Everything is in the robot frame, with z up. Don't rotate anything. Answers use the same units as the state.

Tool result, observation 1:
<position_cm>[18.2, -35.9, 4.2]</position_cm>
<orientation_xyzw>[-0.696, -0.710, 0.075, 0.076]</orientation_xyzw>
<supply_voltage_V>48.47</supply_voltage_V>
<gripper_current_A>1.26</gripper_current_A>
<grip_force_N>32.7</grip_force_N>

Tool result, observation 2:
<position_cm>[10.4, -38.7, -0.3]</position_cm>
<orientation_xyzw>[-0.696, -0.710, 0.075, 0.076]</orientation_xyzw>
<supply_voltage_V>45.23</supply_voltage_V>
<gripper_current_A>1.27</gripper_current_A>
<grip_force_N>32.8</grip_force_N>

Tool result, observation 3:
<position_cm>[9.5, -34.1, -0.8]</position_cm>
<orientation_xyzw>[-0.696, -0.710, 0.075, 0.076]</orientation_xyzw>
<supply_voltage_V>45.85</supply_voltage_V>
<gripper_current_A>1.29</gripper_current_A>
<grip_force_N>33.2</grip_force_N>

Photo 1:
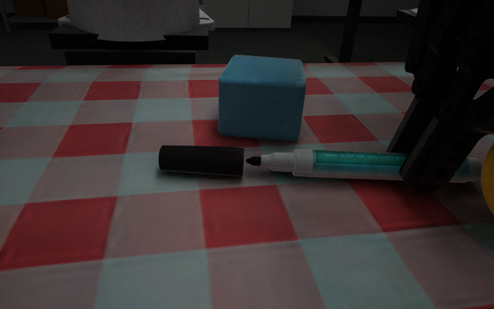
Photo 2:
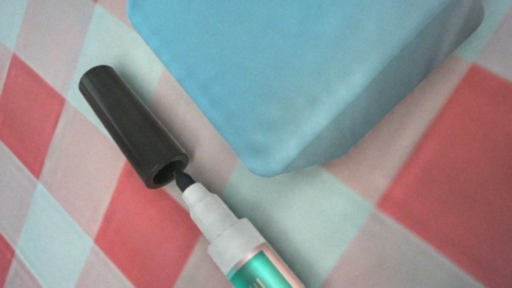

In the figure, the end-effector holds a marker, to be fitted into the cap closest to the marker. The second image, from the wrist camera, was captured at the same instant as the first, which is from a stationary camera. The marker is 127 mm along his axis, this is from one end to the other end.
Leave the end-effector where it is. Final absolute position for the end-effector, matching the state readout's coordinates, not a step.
[9.5, -34.1, -0.8]

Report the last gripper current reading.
1.29 A

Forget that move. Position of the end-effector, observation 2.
[10.4, -38.7, -0.3]
